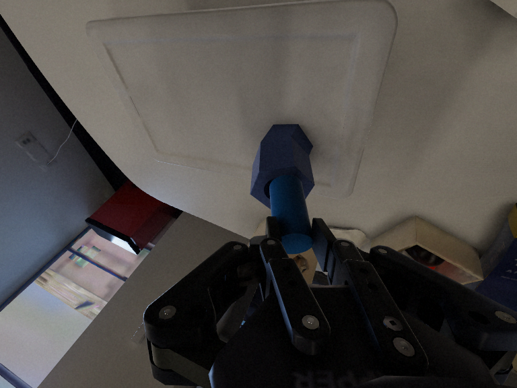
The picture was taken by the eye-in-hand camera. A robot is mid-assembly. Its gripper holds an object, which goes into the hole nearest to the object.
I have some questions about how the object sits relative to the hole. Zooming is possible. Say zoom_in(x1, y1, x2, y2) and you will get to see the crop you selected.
zoom_in(200, 90, 350, 240)
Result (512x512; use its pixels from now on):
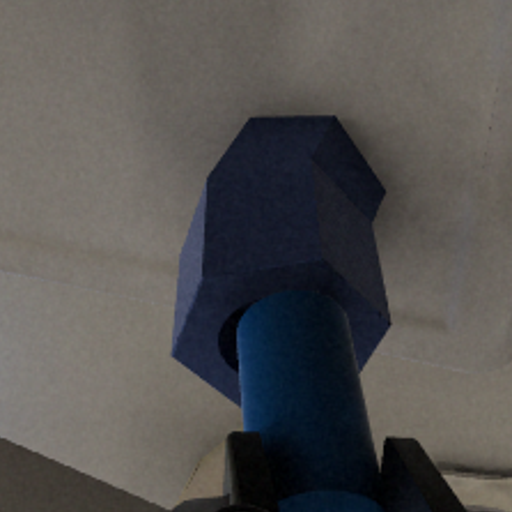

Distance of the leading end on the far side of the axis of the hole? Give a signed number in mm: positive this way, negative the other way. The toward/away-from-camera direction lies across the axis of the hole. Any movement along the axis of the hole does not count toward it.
-12.6

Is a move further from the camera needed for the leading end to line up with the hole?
Yes

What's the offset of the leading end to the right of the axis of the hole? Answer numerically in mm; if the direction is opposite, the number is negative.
4.0

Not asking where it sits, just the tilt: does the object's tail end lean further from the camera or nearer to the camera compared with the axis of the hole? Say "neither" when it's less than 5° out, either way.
neither

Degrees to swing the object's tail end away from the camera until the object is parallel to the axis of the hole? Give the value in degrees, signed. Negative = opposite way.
-1.9

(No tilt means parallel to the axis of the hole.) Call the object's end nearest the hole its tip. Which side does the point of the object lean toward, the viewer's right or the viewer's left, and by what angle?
The viewer's left, 3.0°

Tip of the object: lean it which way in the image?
Right

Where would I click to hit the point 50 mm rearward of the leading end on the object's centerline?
(314, 492)

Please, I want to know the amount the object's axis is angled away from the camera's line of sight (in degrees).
46.0°

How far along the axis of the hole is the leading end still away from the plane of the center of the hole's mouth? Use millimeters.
8.6 mm

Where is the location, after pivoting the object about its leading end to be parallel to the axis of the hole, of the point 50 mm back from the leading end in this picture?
(302, 489)

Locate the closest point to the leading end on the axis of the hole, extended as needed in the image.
(279, 364)

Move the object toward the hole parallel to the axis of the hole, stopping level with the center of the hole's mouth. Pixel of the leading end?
(290, 308)
